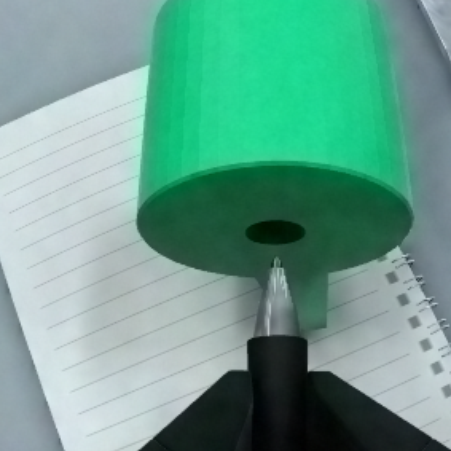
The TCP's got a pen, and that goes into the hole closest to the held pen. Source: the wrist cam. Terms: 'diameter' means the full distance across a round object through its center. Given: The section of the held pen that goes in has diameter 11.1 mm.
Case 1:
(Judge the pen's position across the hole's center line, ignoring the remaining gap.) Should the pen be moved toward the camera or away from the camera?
away from the camera

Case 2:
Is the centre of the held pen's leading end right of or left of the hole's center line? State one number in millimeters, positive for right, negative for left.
0.2

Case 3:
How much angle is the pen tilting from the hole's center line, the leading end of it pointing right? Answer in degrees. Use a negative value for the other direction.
0

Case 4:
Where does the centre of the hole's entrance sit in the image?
(275,233)

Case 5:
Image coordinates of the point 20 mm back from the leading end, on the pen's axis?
(277,359)

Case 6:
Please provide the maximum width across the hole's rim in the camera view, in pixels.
61 px

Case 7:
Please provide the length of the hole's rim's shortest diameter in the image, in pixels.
24 px

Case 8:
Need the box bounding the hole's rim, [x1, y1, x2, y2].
[245, 220, 305, 244]

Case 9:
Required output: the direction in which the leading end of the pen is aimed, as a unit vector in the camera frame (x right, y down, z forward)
[0.01, -0.97, 0.25]

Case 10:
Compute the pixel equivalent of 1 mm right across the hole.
5.0

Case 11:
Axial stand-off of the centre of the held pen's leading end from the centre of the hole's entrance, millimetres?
6.7 mm

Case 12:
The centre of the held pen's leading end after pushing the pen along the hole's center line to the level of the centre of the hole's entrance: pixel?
(275,223)

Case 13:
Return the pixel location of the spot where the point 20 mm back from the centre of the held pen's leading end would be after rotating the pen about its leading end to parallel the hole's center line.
(277,358)
